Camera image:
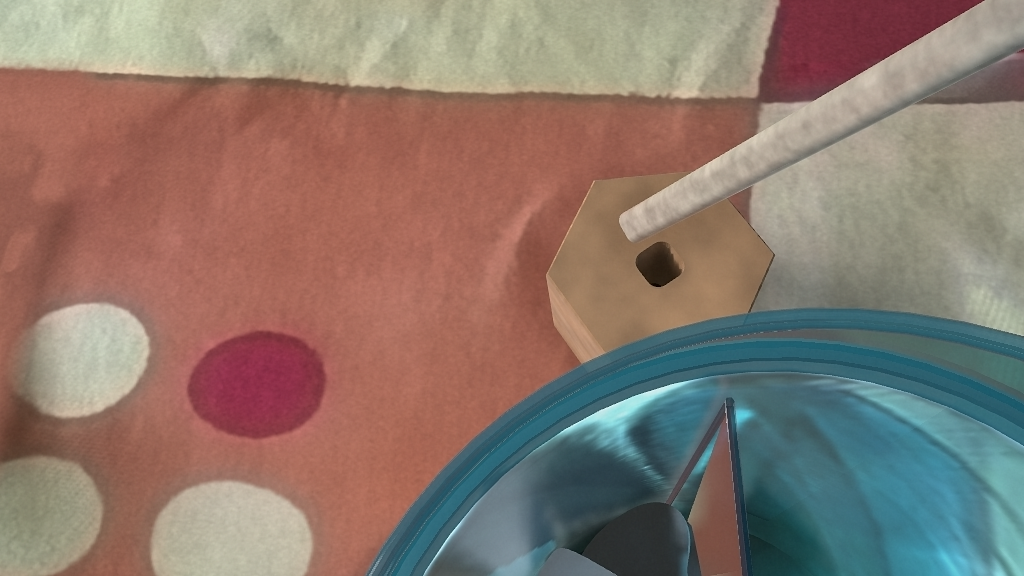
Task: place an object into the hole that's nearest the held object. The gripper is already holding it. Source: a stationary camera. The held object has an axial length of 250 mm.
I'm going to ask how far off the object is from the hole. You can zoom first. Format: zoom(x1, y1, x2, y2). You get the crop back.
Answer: zoom(540, 170, 720, 350)
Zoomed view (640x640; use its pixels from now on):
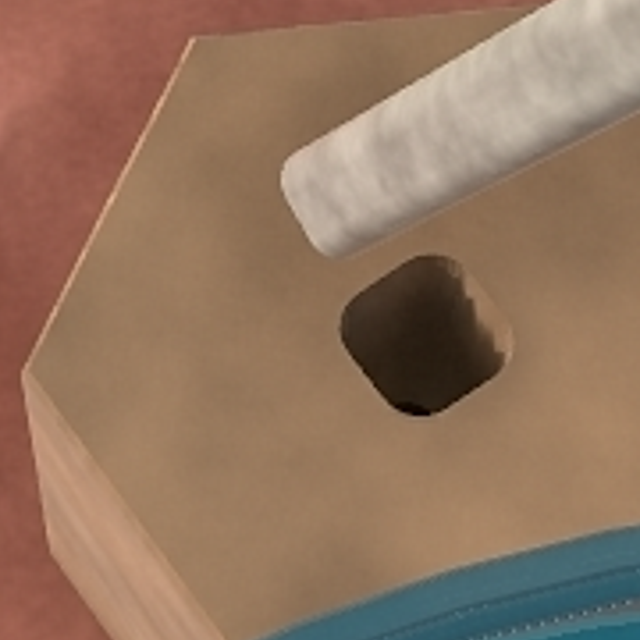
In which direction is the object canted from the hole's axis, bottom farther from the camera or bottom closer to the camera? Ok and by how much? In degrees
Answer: farther, 2 deg
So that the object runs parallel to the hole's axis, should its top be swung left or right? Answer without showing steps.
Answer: left
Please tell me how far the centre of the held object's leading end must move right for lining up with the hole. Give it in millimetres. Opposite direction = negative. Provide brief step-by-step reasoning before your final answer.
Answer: Bottom at (336, 197), hole at (426, 334)
Gap along the axis ≈ 21.4 mm
Pushed straight in, it lands at (323, 324)
Its miss has a component of 102.7 px left
Scale that way ≈ 15.96 px/mm
Offset = 102.7 / 15.96 = 6.4 mm
Answer: 6.4
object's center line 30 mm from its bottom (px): (619, 43)
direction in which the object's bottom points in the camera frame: [-0.34, 0.19, 0.92]
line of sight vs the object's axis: 31 deg
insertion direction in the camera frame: [0.09, 0.31, 0.95]
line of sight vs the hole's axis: 20 deg
